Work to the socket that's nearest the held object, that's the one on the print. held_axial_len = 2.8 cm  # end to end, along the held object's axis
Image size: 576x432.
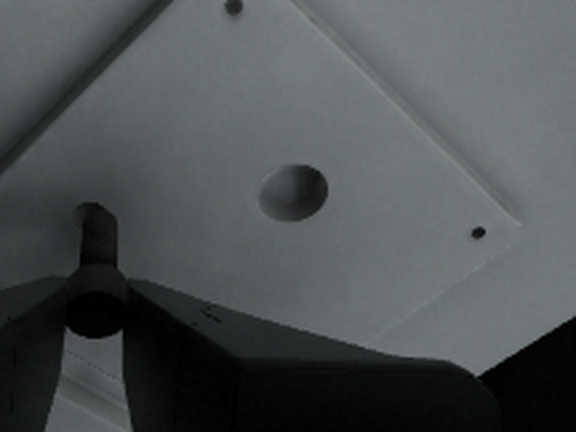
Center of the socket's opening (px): (89, 217)
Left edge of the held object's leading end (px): (82, 223)
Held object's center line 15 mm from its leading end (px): (98, 269)
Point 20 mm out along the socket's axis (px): (84, 277)
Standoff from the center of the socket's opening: 6 mm
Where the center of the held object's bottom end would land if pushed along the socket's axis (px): (101, 209)
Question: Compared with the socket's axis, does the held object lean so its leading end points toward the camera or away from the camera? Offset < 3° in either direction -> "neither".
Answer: neither
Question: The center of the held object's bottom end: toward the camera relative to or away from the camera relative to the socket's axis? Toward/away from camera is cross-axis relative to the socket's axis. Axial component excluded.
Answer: Toward
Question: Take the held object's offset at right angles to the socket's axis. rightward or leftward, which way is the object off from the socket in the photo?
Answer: rightward
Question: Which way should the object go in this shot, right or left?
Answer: It should go left.
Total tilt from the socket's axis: 2°
